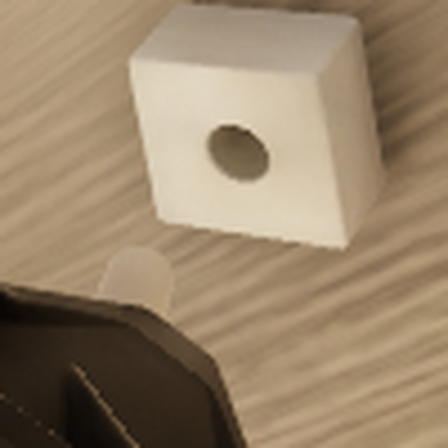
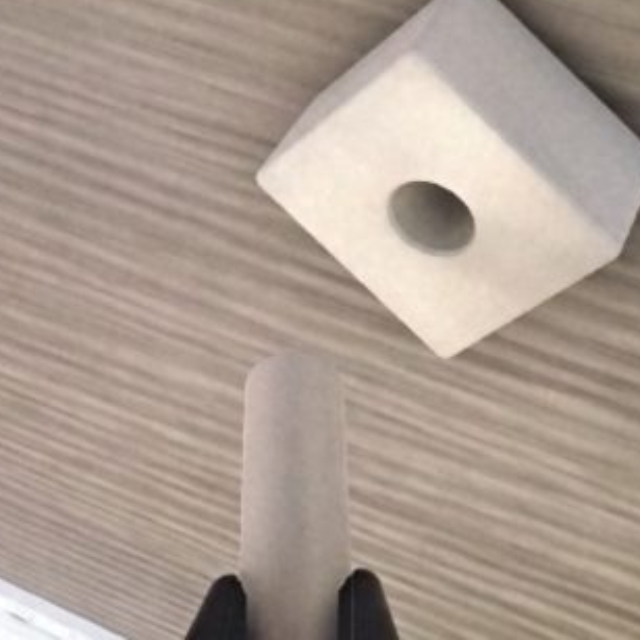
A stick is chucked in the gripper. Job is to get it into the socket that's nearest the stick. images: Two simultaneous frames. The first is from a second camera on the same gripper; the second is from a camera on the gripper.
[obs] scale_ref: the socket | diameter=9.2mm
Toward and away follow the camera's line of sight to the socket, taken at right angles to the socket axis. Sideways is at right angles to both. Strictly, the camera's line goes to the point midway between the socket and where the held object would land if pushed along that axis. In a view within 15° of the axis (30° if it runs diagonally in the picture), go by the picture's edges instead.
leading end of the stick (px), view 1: [140, 277]
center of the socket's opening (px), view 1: [236, 154]
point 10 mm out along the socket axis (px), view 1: [207, 195]
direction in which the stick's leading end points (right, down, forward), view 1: [0.16, -0.25, 0.95]
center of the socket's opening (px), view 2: [429, 221]
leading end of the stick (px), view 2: [294, 383]
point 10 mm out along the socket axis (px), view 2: [393, 281]
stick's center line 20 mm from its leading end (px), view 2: [295, 574]
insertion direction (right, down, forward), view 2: [0.46, -0.56, 0.69]
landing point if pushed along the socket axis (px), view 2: [401, 212]
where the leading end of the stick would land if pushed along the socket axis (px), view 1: [222, 164]
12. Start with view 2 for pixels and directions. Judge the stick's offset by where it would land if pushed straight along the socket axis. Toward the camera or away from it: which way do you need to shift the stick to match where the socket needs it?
Toward
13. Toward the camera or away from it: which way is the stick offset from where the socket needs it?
Away
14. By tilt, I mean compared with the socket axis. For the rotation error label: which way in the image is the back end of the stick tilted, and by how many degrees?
Right, 24.3°
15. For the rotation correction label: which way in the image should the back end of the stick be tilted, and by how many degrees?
Left, 24.3°
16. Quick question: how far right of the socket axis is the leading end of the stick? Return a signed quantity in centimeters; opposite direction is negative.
-0.29
